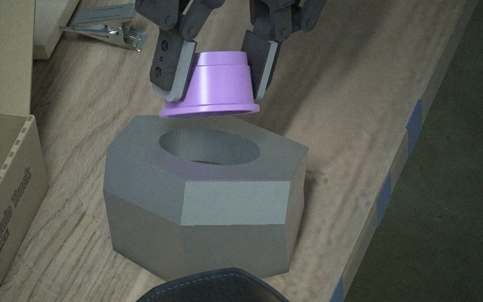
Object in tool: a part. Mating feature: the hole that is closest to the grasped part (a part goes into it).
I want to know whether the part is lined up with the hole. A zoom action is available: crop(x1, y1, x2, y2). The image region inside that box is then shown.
crop(70, 0, 300, 230)
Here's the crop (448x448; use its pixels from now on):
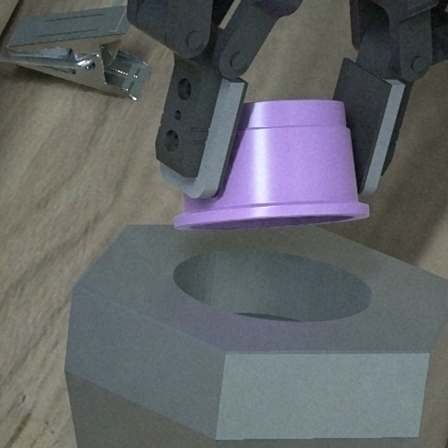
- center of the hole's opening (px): (273, 285)
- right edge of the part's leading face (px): (369, 216)
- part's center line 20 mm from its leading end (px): (267, 155)
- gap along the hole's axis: 18.7 mm
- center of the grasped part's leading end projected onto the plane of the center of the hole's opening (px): (264, 281)

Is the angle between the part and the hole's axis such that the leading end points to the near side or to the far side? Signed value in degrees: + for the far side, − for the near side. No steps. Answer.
-22

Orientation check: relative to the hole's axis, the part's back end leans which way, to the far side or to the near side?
far side

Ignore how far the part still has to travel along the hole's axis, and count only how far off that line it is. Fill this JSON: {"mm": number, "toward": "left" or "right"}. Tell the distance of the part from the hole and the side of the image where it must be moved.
{"mm": 2.5, "toward": "right"}

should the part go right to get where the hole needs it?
yes

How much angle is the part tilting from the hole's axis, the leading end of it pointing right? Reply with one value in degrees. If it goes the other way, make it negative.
11

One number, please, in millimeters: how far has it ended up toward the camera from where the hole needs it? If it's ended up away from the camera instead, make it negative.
-2.3 mm
